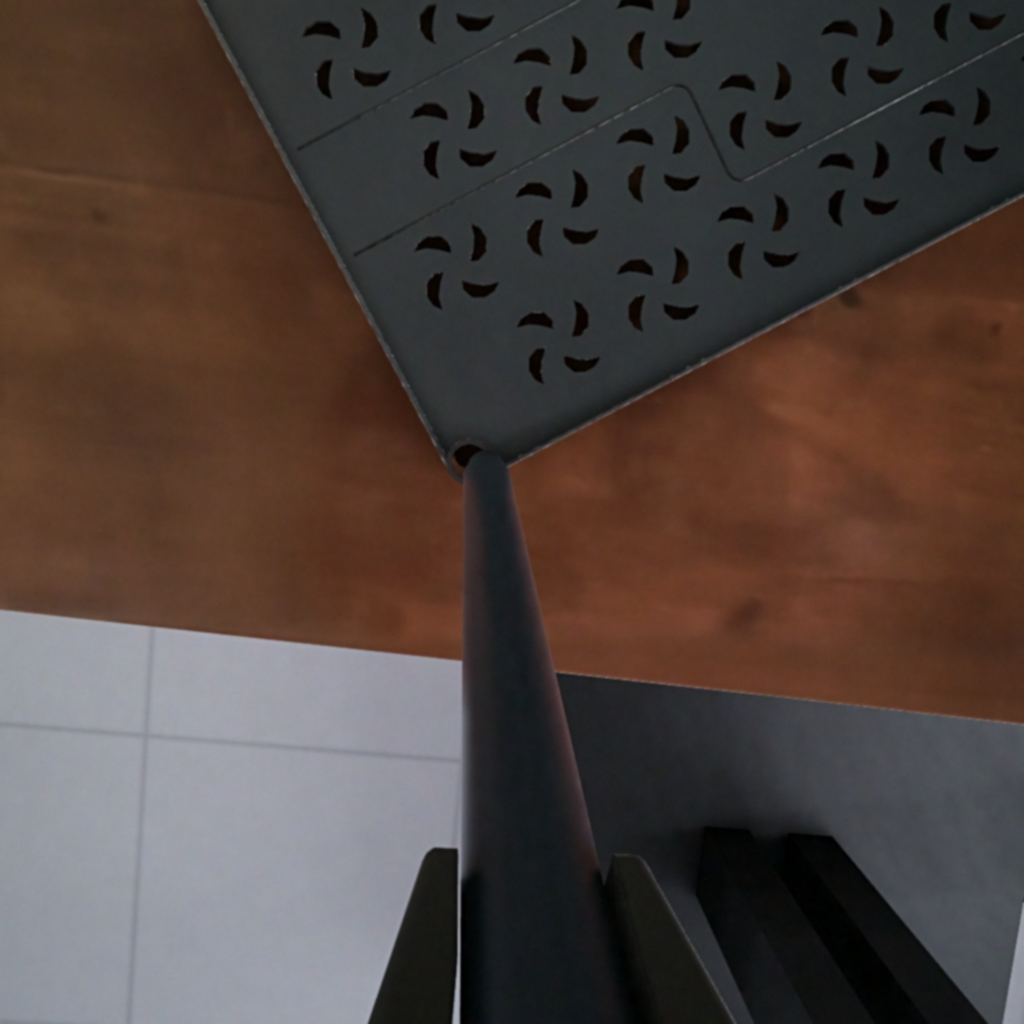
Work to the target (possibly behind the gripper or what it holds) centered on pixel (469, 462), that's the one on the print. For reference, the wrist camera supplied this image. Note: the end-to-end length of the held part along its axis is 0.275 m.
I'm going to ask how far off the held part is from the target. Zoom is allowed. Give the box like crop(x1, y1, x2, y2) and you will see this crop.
crop(430, 420, 560, 550)
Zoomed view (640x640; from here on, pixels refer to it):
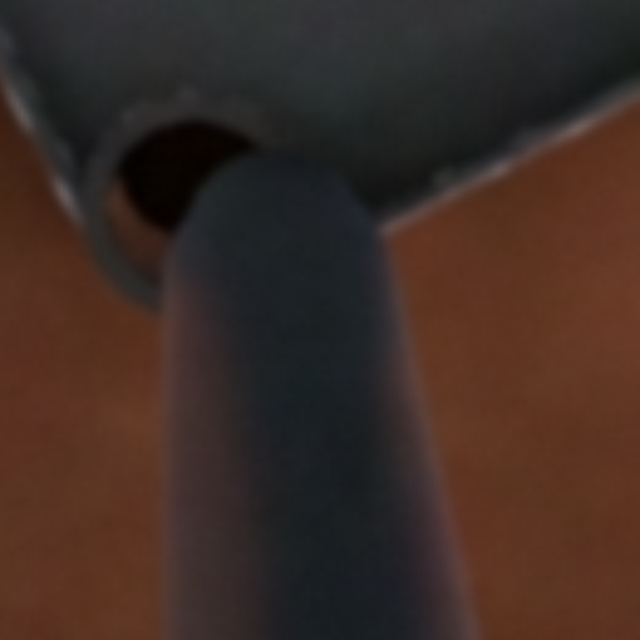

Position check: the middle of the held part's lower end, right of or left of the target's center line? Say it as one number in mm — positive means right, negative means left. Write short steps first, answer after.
Leading end at (273, 234), target at (194, 207)
Gap along the axis ≈ 1.8 mm
Pushed straight in, it lands at (273, 232)
Its miss has a component of 78.4 px right
Scale that way ≈ 13.79 px/mm
Offset = 78.4 / 13.79 = 5.7 mm
=> +5.7

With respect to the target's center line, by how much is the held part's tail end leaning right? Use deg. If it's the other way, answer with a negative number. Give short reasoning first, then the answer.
Leading end at (273, 234)
50 mm back along its center line: (291, 394)
If it were straight, that would be at (288, 293)
The difference has a component of 2.2 px right
At about 16.21 px/mm, that's 2.2 / 16.21 = 0.1 mm
Its tail end leans asin(0.1 / 50) = 0° that way
=> 0

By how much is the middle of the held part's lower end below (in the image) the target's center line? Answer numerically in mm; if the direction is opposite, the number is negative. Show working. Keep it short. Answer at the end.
Leading end at (273, 234), target at (194, 207)
Gap along the axis ≈ 1.8 mm
Pushed straight in, it lands at (273, 232)
Its miss has a component of 25.0 px down in the image
Scale that way ≈ 13.76 px/mm
Offset = 25.0 / 13.76 = 1.8 mm
=> +1.8

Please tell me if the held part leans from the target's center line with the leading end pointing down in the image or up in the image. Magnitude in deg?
up, 7 deg
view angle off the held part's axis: 11 deg
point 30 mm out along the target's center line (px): (195, 238)
